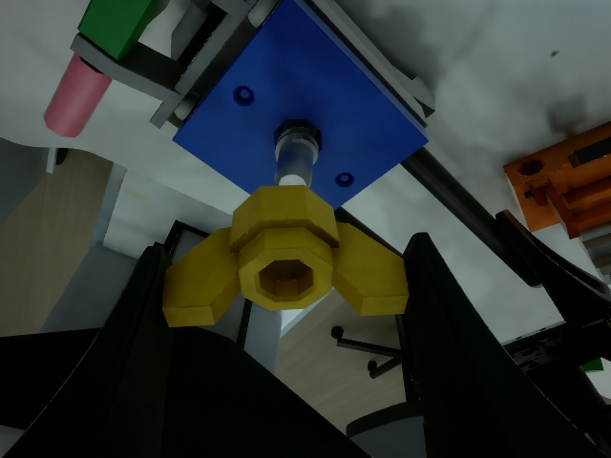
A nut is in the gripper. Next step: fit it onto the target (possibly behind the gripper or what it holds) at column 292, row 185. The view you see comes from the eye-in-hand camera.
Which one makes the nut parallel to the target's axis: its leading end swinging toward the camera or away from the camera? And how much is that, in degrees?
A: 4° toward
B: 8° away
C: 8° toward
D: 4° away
A
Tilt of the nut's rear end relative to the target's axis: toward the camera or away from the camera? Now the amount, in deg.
Toward, 4°
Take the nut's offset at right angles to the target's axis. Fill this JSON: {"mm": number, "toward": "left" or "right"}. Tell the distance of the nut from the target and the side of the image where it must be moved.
{"mm": 1.2, "toward": "right"}
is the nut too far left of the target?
yes
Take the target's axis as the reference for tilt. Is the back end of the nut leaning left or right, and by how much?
Right, 7°
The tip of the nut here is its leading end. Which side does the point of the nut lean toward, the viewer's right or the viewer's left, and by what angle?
The viewer's left, 7°
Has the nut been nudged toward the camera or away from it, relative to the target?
Toward it
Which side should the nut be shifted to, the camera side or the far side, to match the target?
The far side, 6.6 mm.
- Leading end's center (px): (283, 224)
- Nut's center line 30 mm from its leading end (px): (287, 289)
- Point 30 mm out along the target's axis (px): (285, 235)
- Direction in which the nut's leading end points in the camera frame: [-0.07, -0.66, 0.75]
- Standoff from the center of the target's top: 30.9 mm
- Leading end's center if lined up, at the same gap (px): (285, 237)
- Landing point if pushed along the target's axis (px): (291, 172)
